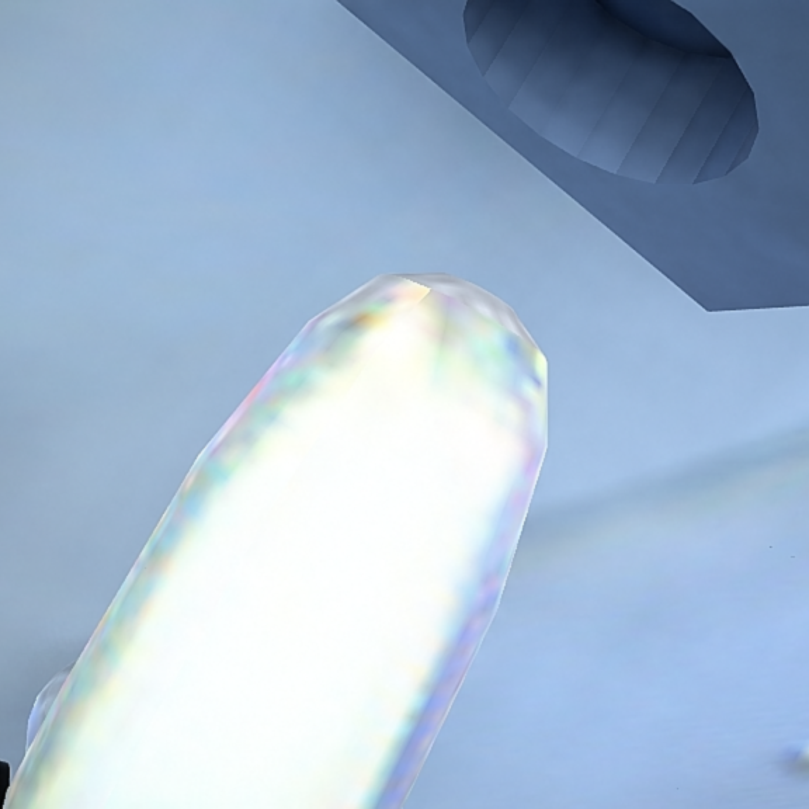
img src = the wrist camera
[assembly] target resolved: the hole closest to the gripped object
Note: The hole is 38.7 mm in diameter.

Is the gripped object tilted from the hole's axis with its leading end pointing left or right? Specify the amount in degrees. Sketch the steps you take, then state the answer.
Leading end at [475, 293]
50 mm back along its center line: [298, 632]
If it were straight, that would be at [275, 629]
The difference has a component of 21.1 px right
At about 7.87 px/mm, that's 21.1 / 7.87 = 2.7 mm
Its tail end leans asin(2.7 / 50) = 3° that way, so its leading end points left
So: left, 3 deg
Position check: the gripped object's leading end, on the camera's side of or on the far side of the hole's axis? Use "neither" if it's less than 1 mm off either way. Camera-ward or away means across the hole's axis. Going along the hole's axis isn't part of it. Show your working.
Leading end at [475, 293], hole at [602, 84]
Gap along the axis ≈ 27.1 mm
Pushed straight in, it lands at [574, 128]
Its miss has a component of 51.6 px away from the camera
Scale that way ≈ 4.13 px/mm
Offset = 51.6 / 4.13 = 12.5 mm
So: far side
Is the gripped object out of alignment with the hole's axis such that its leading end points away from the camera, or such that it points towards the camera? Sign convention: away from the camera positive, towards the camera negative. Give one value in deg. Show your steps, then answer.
If it were straight, the gripped object would be seen about 73° from end-on
It's seen about 80° from end-on
Its tail end leans 80 - 73 = 7° away from the camera, so its leading end points towards the camera
So: -7
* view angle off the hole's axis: 59 deg
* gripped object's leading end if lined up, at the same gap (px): [493, 267]
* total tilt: 8 deg
